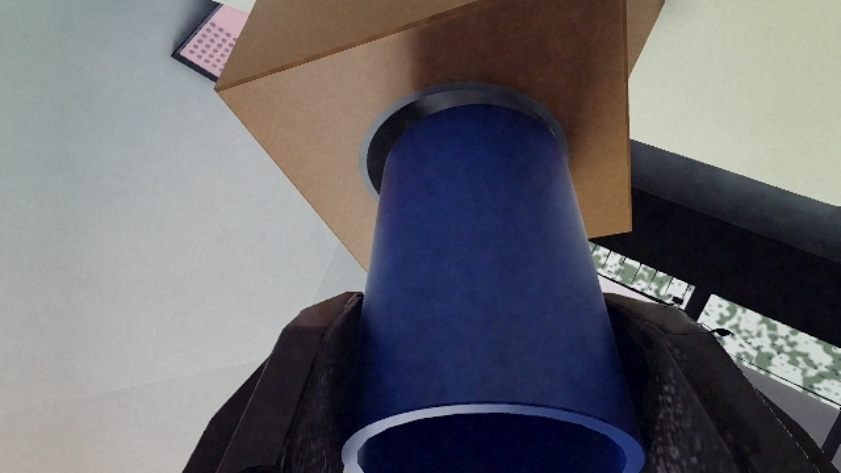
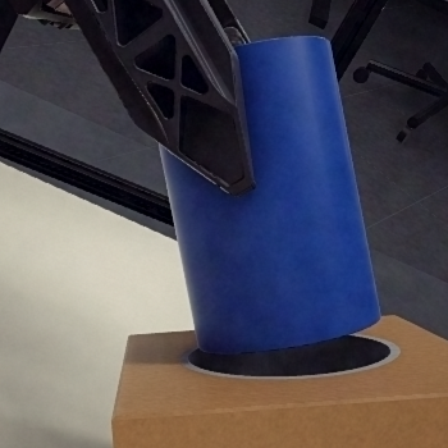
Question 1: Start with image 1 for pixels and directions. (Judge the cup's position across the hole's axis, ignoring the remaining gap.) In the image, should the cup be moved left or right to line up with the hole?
Left

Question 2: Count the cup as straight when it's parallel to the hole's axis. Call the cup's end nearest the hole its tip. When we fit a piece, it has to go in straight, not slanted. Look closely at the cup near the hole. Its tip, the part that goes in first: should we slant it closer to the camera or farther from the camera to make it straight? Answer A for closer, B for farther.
A
